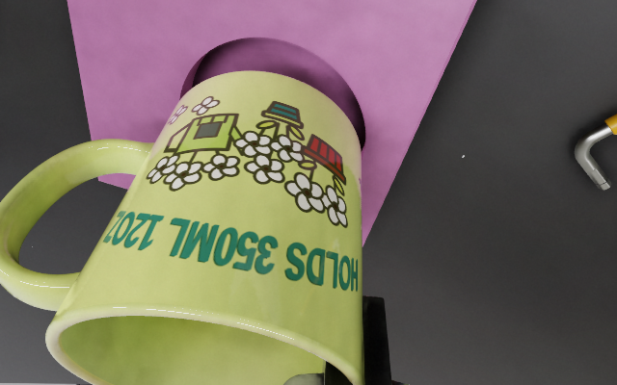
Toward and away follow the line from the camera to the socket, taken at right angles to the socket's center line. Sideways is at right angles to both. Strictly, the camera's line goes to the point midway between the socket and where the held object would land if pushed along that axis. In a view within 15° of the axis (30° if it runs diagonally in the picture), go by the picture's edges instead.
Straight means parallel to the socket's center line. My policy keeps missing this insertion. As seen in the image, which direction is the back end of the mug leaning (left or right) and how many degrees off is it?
Right, 9 degrees

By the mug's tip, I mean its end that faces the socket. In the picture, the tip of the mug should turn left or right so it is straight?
right

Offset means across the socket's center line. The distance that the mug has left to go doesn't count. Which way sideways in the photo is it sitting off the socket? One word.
right

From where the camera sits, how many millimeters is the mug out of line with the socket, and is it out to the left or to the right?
2.4 mm, to the right

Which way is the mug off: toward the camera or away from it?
Away from the camera, 5.3 mm.

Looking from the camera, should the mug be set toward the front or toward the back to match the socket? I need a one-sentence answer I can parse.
It should be set toward the front.

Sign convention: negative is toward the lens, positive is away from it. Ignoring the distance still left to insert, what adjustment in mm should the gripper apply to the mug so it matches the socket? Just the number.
-5.3

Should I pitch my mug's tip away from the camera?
Yes.
